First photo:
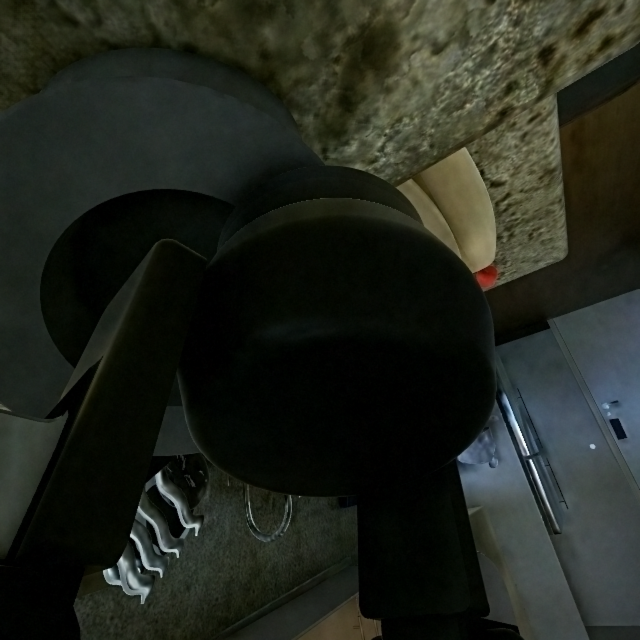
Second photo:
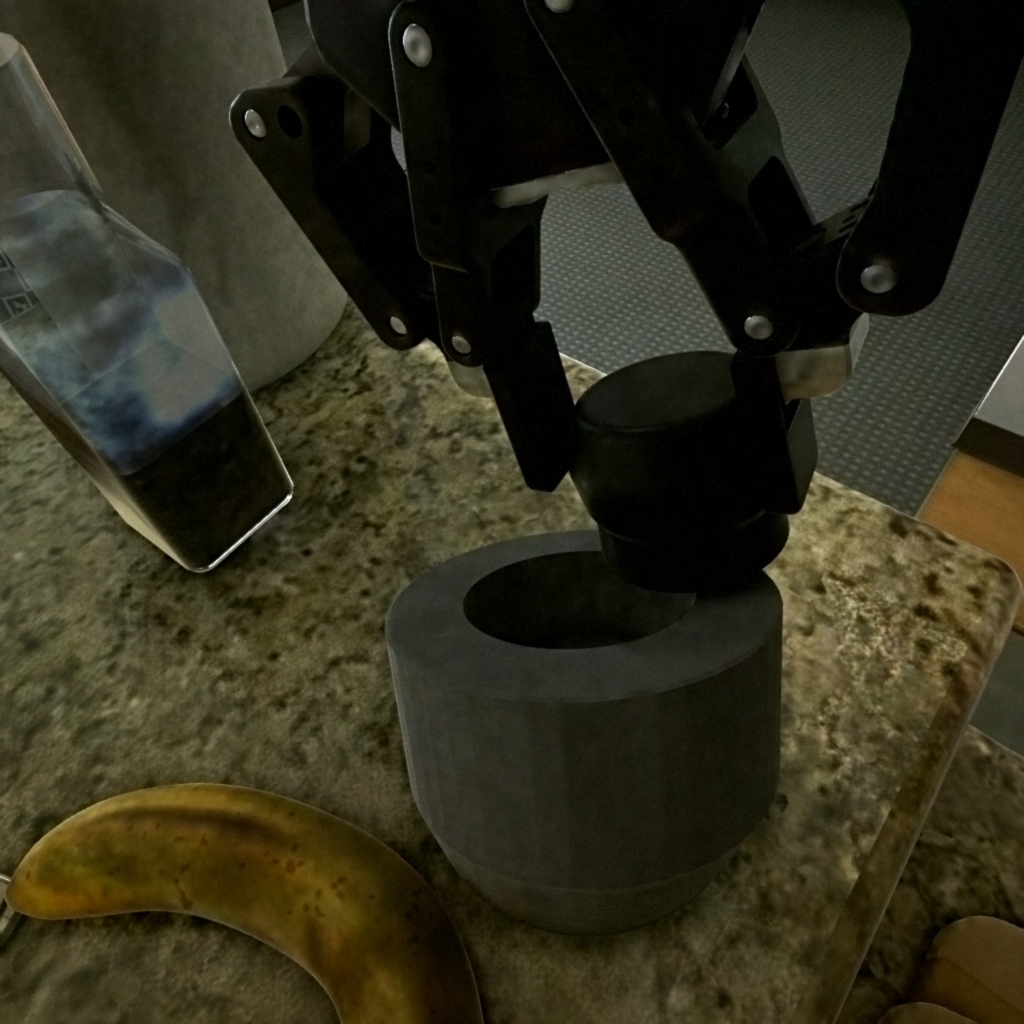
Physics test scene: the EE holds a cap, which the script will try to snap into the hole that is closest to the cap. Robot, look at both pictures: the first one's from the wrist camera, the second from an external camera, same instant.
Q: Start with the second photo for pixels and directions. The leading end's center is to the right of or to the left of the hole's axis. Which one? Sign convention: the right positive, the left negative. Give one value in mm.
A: +29.4
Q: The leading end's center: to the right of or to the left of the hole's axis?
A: Right
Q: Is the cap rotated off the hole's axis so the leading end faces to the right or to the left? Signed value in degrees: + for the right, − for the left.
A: +8.8
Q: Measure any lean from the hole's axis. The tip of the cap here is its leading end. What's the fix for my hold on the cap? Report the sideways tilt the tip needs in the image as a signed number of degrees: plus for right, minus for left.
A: -8.8°
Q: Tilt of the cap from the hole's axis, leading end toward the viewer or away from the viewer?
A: Away
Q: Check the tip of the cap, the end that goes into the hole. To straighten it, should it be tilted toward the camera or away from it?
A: Toward the camera
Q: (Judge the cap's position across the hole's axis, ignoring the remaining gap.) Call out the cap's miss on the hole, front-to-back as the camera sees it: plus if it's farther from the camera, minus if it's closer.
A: +17.6 mm
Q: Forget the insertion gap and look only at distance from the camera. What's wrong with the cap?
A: Too far from the camera.
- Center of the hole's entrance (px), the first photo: (182, 313)
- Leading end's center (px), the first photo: (323, 271)
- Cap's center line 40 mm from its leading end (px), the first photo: (342, 422)
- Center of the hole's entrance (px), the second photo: (577, 592)
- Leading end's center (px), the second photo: (692, 534)
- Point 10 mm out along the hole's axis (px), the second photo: (574, 555)
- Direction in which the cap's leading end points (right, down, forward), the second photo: [0.28, 0.82, 0.49]
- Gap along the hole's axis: 7.6 mm
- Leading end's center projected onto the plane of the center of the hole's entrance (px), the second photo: (692, 561)
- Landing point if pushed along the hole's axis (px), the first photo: (314, 259)
